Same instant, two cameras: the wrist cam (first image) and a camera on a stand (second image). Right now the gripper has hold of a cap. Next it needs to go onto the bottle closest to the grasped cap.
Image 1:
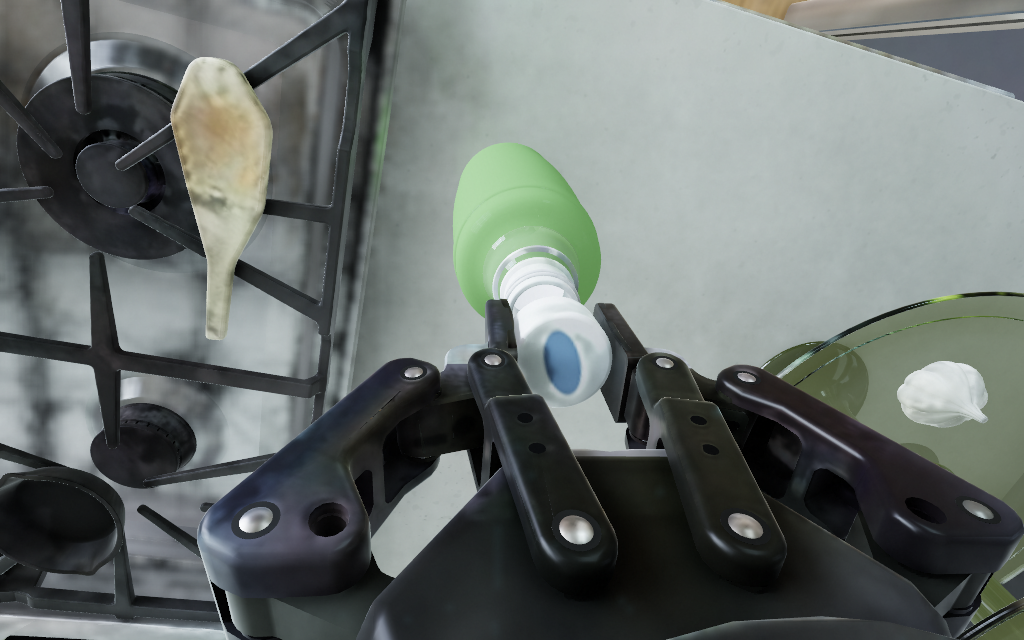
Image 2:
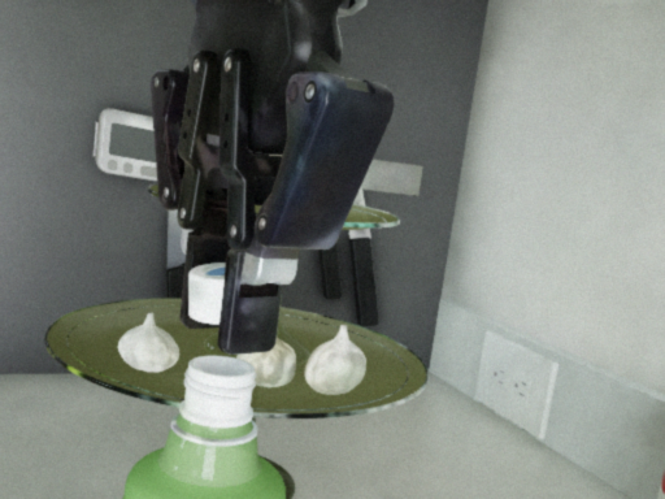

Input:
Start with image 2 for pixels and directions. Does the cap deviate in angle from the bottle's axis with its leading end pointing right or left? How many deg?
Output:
Right, 7 degrees
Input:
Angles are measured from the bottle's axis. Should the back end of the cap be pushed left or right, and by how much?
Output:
Right, 7°
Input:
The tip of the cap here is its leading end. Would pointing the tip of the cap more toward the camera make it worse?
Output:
No
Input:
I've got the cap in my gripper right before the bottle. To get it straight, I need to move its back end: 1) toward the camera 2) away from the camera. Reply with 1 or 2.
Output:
2
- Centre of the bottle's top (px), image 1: [543, 314]
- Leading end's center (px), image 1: [552, 341]
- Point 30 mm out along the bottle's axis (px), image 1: [557, 356]
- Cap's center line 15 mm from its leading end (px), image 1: [561, 360]
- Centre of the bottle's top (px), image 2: [222, 365]
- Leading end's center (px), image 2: [228, 313]
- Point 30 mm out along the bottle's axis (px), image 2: [231, 290]
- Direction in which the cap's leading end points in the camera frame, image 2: [-0.03, 0.98, 0.21]
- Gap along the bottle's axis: 20.9 mm
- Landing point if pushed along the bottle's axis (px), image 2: [221, 365]
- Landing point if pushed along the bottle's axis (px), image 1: [543, 313]
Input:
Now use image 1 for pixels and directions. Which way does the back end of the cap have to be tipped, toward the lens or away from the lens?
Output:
Away from the lens
